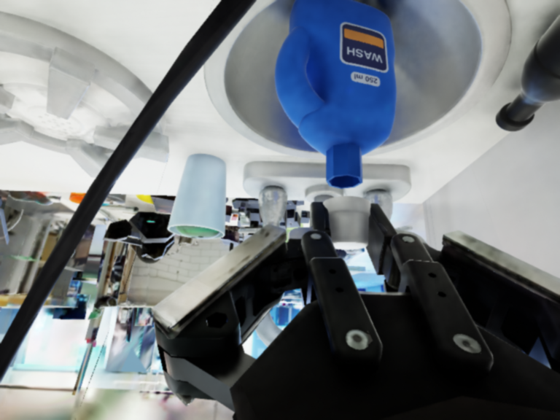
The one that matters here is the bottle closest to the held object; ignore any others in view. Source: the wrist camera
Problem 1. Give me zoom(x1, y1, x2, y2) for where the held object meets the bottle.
zoom(270, 160, 390, 280)
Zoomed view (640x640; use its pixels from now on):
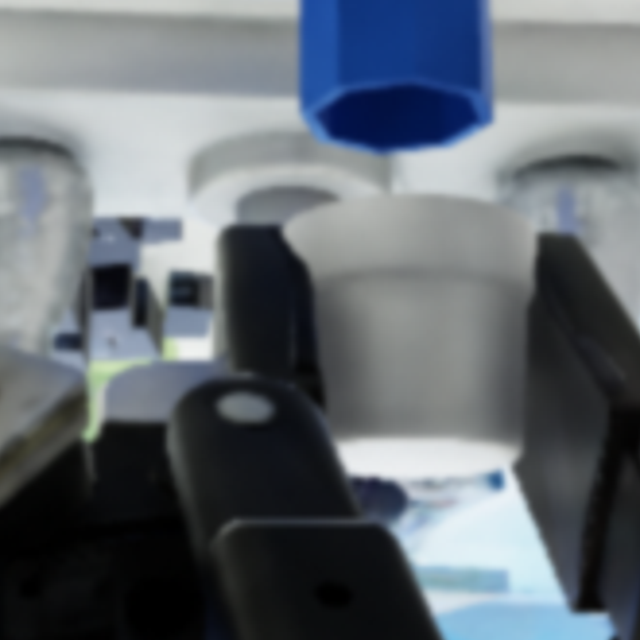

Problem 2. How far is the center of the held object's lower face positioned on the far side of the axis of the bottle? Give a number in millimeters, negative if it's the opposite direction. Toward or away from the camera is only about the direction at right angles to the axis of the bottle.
-1.6

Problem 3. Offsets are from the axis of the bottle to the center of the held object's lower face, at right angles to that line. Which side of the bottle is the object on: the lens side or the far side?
the lens side

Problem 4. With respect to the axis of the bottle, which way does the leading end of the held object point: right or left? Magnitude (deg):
0 degrees
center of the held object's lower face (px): (405, 235)
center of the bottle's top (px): (396, 118)
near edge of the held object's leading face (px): (404, 191)
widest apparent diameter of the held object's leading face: 257 px
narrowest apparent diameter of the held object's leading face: 82 px
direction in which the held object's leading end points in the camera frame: [0.05, -0.95, 0.31]
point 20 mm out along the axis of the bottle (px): (400, 300)
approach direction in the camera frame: [0.05, -0.95, 0.32]
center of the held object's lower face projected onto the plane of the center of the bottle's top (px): (402, 112)
